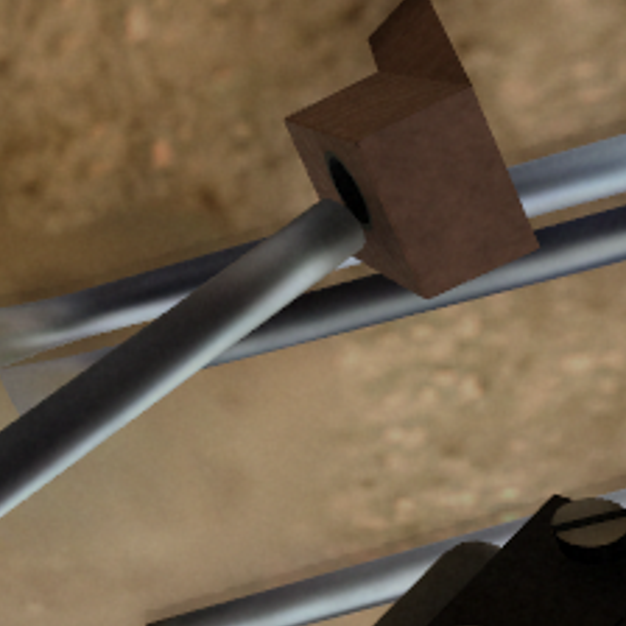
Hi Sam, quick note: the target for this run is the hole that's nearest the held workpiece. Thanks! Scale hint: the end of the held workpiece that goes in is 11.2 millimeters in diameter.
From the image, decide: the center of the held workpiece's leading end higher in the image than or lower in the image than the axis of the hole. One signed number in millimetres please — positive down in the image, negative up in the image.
4.8

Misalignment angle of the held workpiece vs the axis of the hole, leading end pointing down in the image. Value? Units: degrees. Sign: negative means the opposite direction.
-9

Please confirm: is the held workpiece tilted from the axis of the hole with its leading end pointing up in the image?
yes

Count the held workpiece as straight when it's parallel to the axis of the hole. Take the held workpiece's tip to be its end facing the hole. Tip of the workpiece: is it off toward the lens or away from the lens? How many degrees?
Away from the lens, 19°

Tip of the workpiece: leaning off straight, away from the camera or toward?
Away

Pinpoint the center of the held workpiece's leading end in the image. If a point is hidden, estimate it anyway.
(339, 225)

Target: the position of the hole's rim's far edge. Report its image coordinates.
(340, 195)

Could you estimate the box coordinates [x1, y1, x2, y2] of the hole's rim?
[328, 157, 368, 224]

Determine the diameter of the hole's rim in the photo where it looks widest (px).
76

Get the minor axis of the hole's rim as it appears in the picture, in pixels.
19

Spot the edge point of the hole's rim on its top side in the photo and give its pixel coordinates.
(329, 157)

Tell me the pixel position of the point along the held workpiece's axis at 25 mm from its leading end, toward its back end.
(235, 301)

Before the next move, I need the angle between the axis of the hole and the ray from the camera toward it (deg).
77

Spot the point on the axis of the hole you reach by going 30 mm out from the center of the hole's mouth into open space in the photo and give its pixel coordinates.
(194, 264)

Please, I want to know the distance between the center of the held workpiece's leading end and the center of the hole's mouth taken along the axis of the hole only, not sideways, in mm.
4.2

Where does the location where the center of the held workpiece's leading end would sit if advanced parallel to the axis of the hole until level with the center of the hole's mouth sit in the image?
(361, 214)

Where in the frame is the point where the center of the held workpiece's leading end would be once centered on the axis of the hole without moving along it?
(326, 201)

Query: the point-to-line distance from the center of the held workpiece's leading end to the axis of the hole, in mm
4.8
